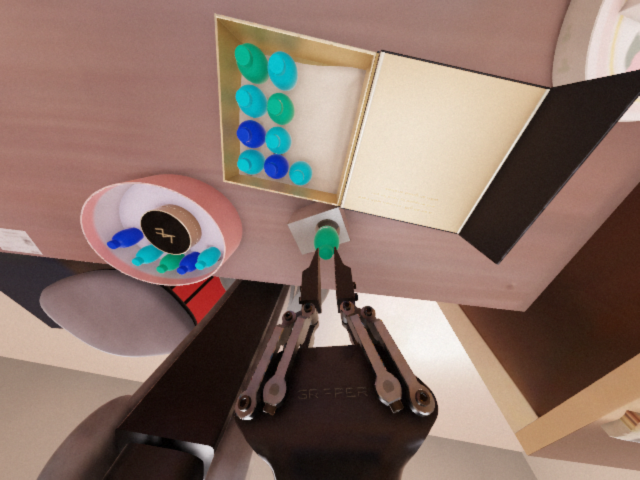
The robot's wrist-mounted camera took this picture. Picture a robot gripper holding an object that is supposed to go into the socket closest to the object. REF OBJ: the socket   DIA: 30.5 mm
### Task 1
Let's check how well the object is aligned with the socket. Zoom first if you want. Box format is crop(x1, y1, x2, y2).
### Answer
crop(280, 180, 380, 280)
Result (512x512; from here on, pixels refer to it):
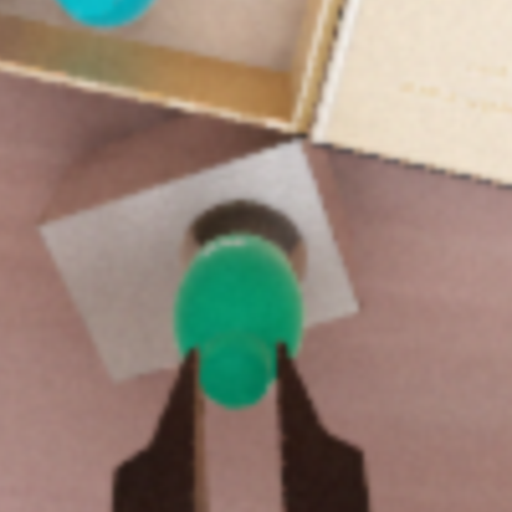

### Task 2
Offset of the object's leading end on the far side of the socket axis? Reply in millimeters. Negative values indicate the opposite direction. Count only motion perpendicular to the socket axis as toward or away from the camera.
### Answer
-4.1

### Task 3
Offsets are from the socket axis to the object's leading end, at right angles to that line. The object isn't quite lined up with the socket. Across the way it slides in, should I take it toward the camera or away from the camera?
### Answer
away

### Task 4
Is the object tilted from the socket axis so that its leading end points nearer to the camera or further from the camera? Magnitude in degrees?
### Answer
Further, 1.0°

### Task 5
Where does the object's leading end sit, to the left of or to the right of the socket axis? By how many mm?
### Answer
0.0 mm

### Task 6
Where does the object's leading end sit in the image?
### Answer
(240, 280)

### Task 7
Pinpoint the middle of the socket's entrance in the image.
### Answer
(243, 259)

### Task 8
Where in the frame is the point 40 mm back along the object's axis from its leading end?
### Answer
(234, 377)

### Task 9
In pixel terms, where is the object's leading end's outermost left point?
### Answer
(188, 275)

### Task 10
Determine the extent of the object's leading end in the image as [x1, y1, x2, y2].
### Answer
[188, 231, 293, 326]

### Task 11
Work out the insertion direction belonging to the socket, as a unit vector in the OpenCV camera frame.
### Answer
[0.08, -0.48, 0.87]

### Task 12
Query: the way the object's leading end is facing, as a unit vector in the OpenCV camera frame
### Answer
[0.06, -0.47, 0.88]

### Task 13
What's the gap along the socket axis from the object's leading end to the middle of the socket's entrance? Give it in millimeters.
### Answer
Unclear at this size: roughly 15 to 39 mm. A closer look would settle it.

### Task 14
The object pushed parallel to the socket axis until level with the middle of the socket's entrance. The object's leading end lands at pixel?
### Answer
(244, 243)
